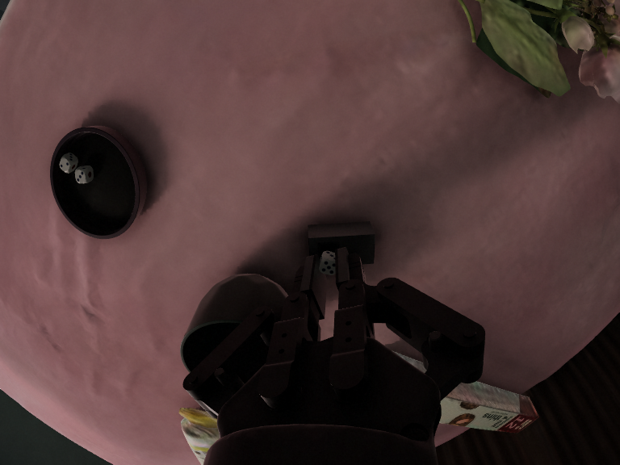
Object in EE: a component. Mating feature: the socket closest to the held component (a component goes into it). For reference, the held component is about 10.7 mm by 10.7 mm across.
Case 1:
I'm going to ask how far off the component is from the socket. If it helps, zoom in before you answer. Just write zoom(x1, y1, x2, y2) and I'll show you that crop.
zoom(290, 200, 390, 300)
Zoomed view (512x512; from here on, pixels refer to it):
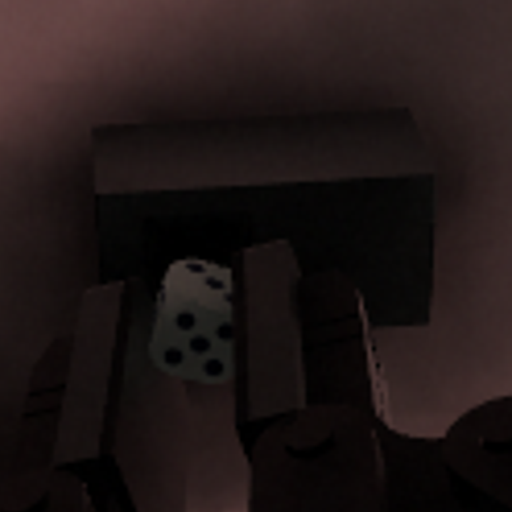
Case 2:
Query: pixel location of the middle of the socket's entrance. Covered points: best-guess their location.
(198, 262)
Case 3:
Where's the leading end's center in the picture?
(203, 298)
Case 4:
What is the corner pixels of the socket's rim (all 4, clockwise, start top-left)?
(150, 224), (243, 218), (244, 298), (153, 304)
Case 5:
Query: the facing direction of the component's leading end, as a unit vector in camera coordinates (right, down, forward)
[0.09, -0.42, 0.90]
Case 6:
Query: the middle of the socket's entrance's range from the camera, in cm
20.2 cm
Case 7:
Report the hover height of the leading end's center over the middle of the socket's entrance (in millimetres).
8.5 mm
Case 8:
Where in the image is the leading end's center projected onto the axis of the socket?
(203, 296)
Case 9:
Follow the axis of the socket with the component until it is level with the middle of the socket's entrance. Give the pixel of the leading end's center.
(197, 263)
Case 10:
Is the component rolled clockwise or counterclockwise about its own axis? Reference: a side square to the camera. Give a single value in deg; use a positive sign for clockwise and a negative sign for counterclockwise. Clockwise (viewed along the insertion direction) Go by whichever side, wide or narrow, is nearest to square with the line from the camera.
13
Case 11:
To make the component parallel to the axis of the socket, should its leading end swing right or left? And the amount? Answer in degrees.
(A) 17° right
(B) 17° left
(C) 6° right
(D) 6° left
D
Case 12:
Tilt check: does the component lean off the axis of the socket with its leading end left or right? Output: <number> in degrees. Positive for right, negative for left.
6
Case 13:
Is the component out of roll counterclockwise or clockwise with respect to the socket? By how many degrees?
Clockwise, 18°
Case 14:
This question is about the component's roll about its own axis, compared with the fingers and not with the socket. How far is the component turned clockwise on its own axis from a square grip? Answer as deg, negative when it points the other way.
33
